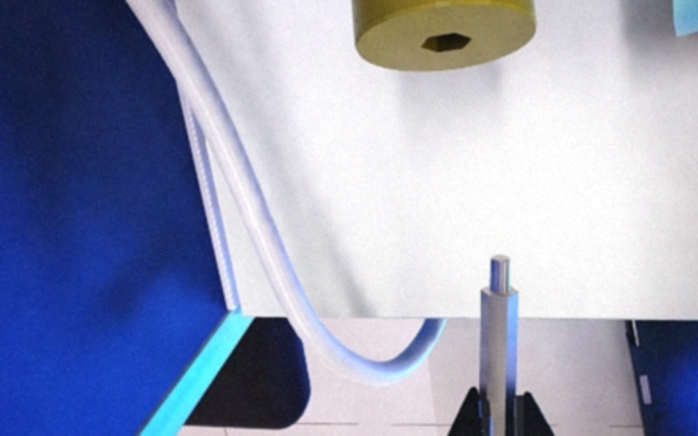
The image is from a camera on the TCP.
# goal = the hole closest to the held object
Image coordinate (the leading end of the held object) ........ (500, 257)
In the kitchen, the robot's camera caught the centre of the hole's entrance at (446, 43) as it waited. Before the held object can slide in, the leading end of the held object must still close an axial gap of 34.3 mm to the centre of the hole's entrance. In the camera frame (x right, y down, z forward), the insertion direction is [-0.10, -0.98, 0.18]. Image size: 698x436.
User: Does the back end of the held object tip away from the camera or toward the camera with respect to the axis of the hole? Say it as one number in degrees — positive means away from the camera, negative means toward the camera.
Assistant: 16.3
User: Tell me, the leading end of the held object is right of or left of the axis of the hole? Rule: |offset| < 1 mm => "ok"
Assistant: right
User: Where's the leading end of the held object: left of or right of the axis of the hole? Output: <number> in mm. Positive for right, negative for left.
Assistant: 4.5
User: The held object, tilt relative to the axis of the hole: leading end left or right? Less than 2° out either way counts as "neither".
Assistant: right
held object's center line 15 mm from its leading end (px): (498, 353)
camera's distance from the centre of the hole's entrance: 9.4 cm
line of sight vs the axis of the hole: 69.8°
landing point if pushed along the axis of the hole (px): (474, 37)
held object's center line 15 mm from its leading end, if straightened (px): (513, 363)
